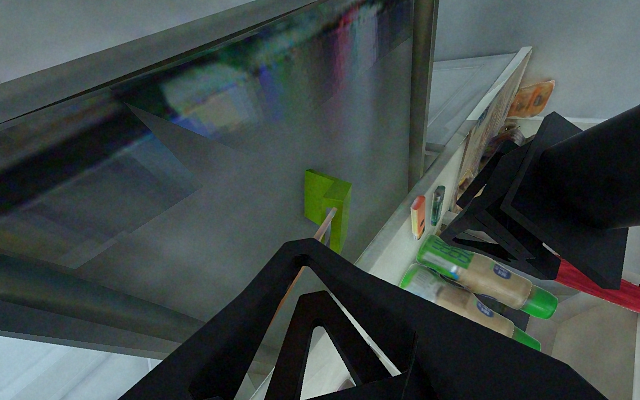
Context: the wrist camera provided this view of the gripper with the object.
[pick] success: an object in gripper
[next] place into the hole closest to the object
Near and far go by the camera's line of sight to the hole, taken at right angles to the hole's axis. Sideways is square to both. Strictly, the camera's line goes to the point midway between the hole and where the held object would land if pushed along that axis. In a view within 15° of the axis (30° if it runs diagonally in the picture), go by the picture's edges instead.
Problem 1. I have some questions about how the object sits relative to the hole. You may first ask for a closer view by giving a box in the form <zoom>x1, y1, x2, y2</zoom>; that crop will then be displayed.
<zoom>240, 180, 380, 320</zoom>
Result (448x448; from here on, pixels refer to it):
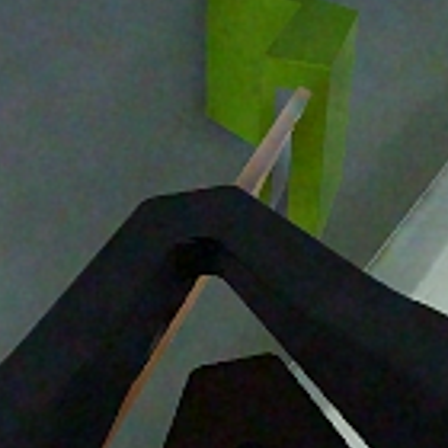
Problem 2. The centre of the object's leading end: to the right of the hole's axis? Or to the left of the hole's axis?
Left
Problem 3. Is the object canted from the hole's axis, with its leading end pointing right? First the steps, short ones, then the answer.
Leading end at (275, 146)
50 mm back along its center line: (166, 322)
If it were straight, that would be at (176, 328)
The difference has a component of 12.0 px left
At about 6.97 px/mm, that's 12.0 / 6.97 = 1.7 mm
Its back end leans asin(1.7 / 50) = 2° that way, so its leading end points right
Answer: Yes
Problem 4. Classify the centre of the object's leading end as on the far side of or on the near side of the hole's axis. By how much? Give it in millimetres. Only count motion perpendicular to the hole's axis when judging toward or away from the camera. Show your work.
Leading end at (275, 146), hole at (281, 161)
Gap along the axis ≈ 2.1 mm
Pushed straight in, it lands at (278, 140)
Its miss has a component of 16.8 px to the near side
Scale that way ≈ 3.7 px/mm
Offset = 16.8 / 3.7 = 4.5 mm
Answer: Near side, 4.5 mm
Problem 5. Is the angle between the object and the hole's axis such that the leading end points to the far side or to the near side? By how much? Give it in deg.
0 degrees
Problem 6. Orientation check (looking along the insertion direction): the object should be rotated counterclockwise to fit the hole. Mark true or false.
True
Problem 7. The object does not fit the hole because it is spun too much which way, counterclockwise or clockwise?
clockwise
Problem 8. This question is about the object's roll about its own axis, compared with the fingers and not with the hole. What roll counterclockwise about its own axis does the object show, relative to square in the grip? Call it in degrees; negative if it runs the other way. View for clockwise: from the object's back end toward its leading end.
-28
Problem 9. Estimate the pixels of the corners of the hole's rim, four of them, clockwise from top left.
(275, 94), (293, 97), (285, 221), (270, 218)
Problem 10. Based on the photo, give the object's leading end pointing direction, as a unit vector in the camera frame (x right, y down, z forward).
[0.34, -0.39, 0.85]
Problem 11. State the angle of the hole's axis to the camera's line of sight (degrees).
38 degrees
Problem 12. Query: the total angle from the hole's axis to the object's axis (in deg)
2 degrees
